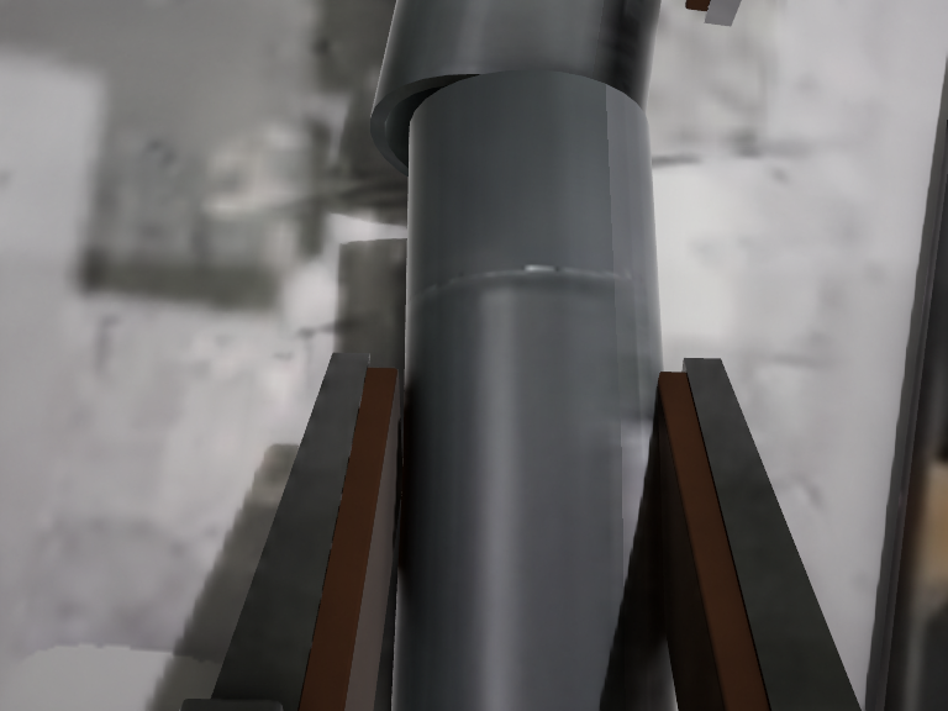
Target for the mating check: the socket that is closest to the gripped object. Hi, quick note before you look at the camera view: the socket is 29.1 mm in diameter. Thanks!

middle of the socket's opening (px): [503, 148]
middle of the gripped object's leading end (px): [528, 136]
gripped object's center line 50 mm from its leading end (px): [522, 588]
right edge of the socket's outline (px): [623, 168]
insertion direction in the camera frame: [0.16, -0.94, 0.29]
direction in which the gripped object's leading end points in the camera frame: [0.03, -0.95, 0.31]
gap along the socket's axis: 2.8 mm
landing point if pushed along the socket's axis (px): [532, 114]
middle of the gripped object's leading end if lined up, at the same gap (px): [500, 168]
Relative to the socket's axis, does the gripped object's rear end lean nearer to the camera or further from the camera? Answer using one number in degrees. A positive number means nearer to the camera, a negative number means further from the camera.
1
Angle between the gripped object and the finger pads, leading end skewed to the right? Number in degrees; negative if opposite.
0
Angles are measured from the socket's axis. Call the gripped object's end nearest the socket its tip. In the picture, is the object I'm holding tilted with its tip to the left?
Yes
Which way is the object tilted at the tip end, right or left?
Left
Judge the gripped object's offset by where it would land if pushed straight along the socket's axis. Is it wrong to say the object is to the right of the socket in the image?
No
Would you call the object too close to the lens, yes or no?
Yes
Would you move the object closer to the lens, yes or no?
No
